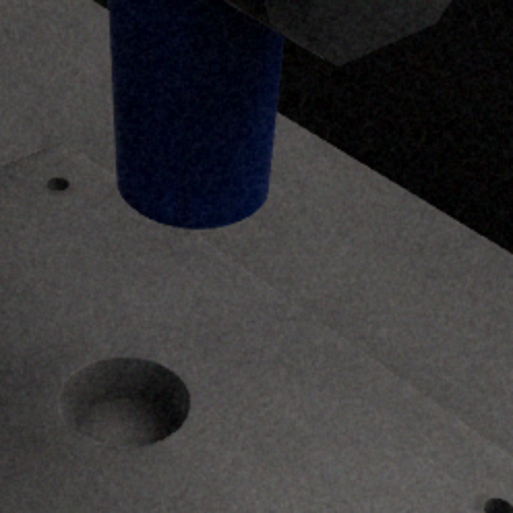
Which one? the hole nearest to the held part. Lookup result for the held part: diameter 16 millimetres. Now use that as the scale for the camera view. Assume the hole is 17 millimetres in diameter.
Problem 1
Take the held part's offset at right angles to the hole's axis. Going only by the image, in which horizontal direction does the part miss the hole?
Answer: Rightward
